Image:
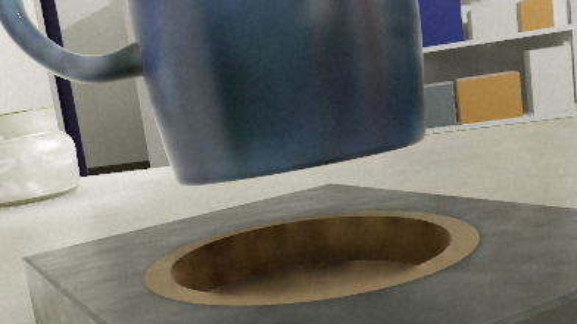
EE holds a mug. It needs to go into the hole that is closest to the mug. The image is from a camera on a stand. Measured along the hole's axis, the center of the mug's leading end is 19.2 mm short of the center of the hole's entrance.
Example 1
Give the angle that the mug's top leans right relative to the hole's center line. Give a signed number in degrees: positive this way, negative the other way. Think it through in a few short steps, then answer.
Lower end at [299, 163]
30 mm back along its center line: [274, 24]
If it were straight, that would be at [280, 21]
The difference has a component of 5.9 px left
At about 4.77 px/mm, that's 5.9 / 4.77 = 1.2 mm
Its top leans asin(1.2 / 30) = 2° that way, so its lower end points right
So: -2

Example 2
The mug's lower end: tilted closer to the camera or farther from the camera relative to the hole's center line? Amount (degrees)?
closer, 4°
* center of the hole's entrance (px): [306, 249]
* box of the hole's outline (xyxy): [169, 215, 451, 294]
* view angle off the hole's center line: 76°
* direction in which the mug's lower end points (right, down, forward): [0.19, 0.98, 0.10]
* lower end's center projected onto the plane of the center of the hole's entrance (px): [311, 248]
